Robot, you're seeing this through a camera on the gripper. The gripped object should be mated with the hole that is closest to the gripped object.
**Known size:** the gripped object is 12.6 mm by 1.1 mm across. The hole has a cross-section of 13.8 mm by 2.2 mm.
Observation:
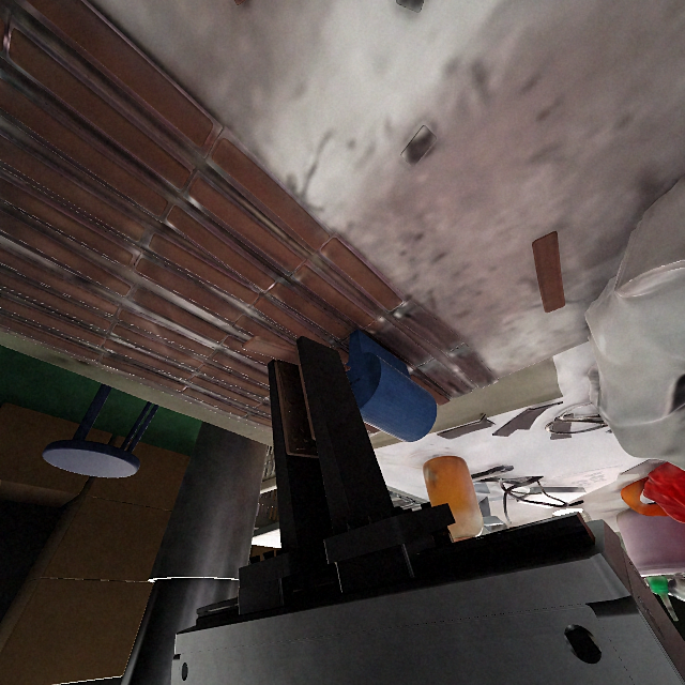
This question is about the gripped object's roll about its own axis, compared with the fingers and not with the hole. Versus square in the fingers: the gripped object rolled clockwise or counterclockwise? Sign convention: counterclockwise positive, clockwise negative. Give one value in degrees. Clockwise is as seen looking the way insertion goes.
-9
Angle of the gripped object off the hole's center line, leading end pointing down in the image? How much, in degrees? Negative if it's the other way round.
-9
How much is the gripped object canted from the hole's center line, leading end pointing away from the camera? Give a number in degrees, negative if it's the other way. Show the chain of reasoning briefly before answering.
If it were straight, the gripped object would be seen about 55° from end-on
It's seen about 41° from end-on
Its rear end leans 55 - 41 = 14° closer to the camera, so its leading end points farther from the camera
Final answer: 14
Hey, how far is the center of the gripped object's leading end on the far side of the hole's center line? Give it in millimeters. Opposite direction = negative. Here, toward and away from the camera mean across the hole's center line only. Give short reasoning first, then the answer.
Leading end at [343, 371], hole at [356, 380]
Gap along the axis ≈ 18.8 mm
Pushed straight in, it lands at [365, 384]
Its miss has a component of 9.9 px closer to the camera
Scale that way ≈ 1.01 px/mm
Offset = 9.9 / 1.01 = 9.8 mm
Final answer: -9.8
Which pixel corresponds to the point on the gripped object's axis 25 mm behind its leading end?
[313, 362]
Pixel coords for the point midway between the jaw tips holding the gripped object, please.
[304, 358]
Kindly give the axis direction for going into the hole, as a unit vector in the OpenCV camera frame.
[0.71, 0.48, 0.52]
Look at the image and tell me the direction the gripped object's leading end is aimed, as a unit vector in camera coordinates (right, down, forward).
[0.63, 0.27, 0.73]
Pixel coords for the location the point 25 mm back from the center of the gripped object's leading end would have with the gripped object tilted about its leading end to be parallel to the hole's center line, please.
[311, 352]
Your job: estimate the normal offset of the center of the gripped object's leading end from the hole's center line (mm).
9.9
